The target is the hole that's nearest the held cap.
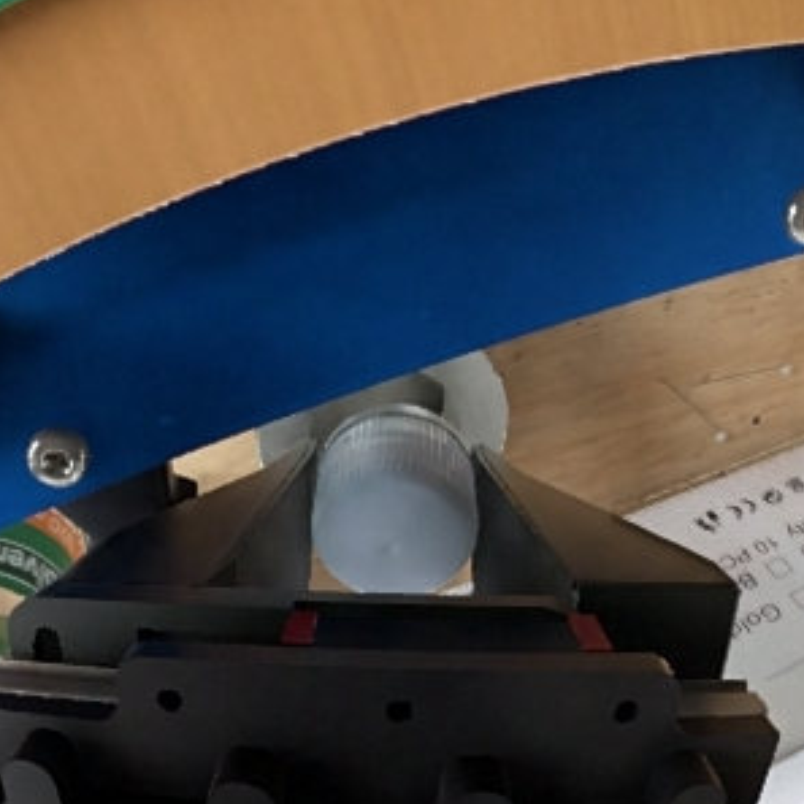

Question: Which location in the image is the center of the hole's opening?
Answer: (386, 438)

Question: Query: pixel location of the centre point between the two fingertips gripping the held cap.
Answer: (394, 505)

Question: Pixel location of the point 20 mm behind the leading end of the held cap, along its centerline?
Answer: (394, 528)

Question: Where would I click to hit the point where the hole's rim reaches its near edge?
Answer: (361, 374)

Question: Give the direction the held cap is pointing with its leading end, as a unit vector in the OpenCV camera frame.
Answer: [0.05, -0.61, 0.79]

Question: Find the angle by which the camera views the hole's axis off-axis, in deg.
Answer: 33°

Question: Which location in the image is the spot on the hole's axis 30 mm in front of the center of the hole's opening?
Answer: (418, 521)

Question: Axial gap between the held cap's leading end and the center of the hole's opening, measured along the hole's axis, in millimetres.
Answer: 9 mm

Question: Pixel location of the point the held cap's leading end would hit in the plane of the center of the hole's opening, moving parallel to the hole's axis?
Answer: (388, 449)

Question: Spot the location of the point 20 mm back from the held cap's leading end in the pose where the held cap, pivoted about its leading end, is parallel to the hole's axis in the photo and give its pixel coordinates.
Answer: (418, 528)

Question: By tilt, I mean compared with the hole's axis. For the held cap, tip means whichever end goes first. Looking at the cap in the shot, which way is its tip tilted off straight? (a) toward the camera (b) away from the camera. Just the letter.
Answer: b

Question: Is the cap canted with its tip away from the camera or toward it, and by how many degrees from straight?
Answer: Tip away from the camera, 5°

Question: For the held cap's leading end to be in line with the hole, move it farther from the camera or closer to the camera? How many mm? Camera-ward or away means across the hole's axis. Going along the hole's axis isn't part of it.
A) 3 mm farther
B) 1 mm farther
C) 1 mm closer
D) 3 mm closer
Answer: D

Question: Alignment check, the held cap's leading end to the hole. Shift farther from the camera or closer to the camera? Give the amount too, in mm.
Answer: closer, 3 mm

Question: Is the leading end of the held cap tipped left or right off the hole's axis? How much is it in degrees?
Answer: right, 12°
